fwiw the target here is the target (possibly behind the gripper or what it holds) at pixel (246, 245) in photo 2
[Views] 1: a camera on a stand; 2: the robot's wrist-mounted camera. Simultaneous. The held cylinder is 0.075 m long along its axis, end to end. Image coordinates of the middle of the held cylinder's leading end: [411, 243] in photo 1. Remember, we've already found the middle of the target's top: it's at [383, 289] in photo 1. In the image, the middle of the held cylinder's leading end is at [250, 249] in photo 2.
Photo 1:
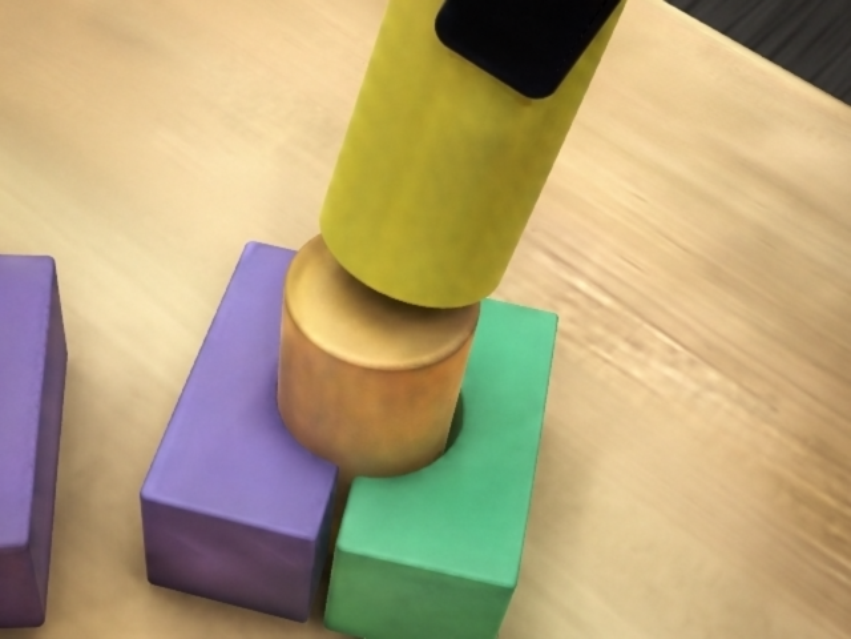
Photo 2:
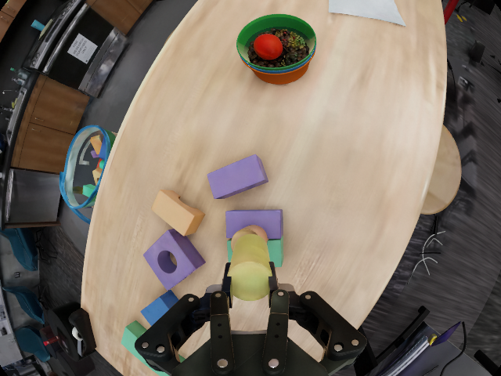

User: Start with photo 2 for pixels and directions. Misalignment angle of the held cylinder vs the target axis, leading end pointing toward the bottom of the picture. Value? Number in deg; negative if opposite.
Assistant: -8
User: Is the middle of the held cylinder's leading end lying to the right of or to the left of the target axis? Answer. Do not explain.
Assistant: right
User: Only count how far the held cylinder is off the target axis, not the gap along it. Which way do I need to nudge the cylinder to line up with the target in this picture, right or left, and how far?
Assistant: Left, 7 mm
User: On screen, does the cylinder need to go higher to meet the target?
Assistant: Yes
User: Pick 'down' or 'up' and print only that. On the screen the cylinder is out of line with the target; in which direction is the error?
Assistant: down
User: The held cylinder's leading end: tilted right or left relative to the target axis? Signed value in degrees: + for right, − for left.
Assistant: -12
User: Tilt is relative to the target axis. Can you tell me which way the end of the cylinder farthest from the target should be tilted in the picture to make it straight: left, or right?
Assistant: Left
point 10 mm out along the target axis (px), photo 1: [388, 256]
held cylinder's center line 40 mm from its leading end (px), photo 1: [478, 74]
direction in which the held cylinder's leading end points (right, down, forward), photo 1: [-0.31, 0.72, 0.62]
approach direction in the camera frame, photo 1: [-0.13, 0.63, 0.77]
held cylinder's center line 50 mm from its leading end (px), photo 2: [250, 269]
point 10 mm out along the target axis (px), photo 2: [243, 247]
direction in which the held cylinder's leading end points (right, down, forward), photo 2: [0.01, -0.09, 1.00]
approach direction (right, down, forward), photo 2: [0.22, 0.05, 0.97]
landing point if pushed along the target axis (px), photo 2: [252, 248]
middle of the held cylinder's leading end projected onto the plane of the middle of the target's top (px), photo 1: [407, 267]
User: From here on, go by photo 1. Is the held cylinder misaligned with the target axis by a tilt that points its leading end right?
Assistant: no
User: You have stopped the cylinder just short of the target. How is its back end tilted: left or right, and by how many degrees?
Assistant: Right, 10°
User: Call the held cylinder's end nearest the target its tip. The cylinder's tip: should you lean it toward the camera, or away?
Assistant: away
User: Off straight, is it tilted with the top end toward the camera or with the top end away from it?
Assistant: Top away
